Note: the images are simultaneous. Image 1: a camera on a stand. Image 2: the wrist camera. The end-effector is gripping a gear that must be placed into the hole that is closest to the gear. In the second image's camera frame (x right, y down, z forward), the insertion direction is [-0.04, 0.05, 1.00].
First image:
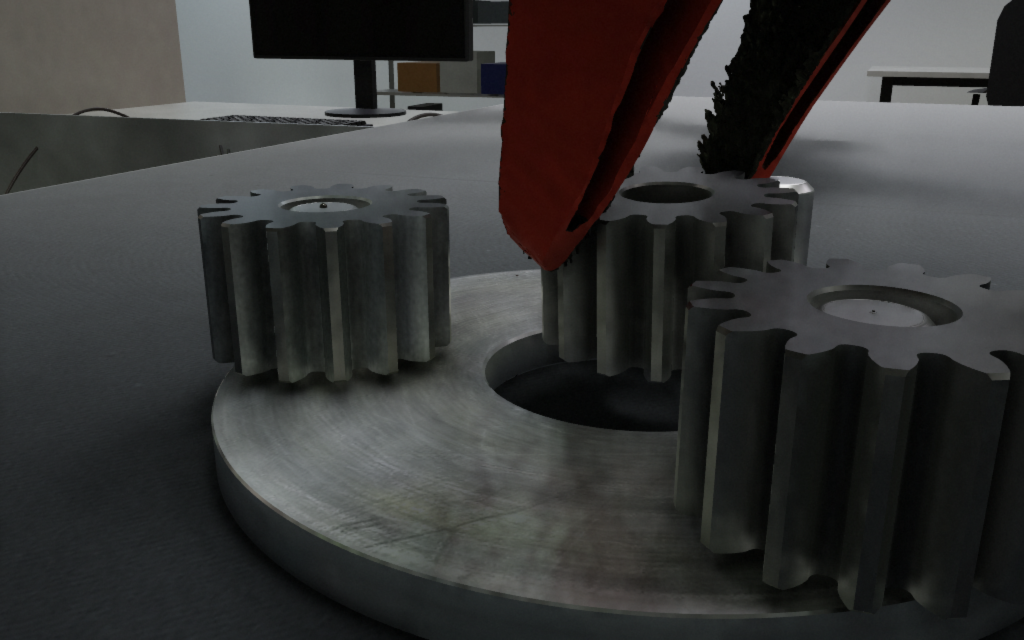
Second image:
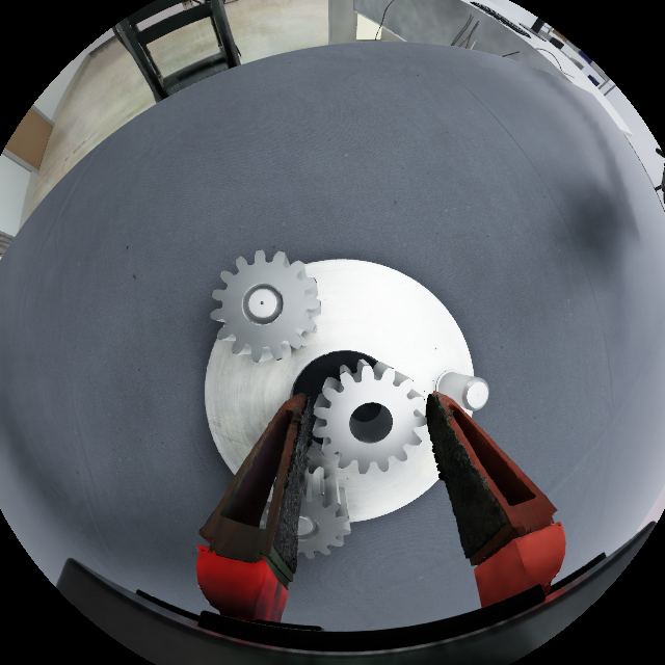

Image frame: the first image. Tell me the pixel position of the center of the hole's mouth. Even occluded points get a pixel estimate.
(632, 368)
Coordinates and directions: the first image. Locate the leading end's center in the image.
(662, 333)
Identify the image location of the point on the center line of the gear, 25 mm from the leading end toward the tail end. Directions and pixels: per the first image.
(666, 193)
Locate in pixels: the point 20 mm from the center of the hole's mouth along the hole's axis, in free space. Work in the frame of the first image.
(638, 253)
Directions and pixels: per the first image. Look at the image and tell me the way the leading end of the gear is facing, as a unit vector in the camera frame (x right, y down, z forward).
[0.04, 0.93, 0.36]
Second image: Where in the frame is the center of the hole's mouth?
(345, 405)
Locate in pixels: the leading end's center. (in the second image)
(364, 406)
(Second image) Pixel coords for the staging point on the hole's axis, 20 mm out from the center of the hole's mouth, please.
(349, 417)
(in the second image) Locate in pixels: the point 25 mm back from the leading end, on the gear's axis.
(371, 423)
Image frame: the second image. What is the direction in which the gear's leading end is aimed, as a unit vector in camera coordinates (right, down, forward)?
[0.03, 0.03, 1.00]
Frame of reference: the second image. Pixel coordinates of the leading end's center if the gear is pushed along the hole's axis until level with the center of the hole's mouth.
(363, 403)
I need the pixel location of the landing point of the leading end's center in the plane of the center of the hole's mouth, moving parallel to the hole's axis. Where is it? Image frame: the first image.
(661, 355)
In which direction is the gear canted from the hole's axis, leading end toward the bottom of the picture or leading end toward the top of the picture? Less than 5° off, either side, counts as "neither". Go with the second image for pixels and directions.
neither
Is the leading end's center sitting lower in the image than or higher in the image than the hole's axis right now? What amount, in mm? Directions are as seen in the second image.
Higher, 0.5 mm
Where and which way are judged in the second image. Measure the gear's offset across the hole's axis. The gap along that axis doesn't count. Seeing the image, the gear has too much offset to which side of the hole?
The right
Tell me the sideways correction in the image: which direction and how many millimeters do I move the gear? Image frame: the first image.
Left, 4.8 mm
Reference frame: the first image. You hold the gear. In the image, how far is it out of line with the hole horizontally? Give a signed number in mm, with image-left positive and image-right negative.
-4.8 mm
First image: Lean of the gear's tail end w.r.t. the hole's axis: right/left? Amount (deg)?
Left, 2°
